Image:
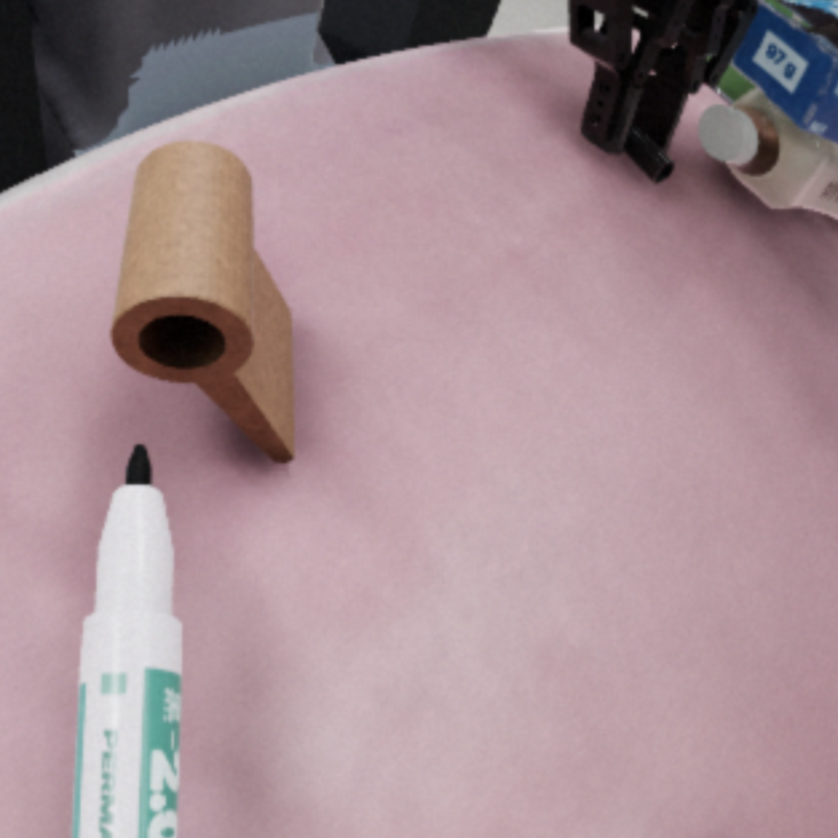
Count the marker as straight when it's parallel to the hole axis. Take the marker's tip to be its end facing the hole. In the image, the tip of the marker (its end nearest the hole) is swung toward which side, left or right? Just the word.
left
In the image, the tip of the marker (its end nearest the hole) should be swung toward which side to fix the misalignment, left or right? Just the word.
right
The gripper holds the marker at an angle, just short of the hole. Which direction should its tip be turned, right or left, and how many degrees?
Right, 3 degrees
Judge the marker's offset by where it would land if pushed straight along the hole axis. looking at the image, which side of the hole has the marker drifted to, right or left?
left
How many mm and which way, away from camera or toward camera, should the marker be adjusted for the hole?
2 mm toward the camera.
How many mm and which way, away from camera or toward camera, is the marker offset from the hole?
2 mm away from the camera.
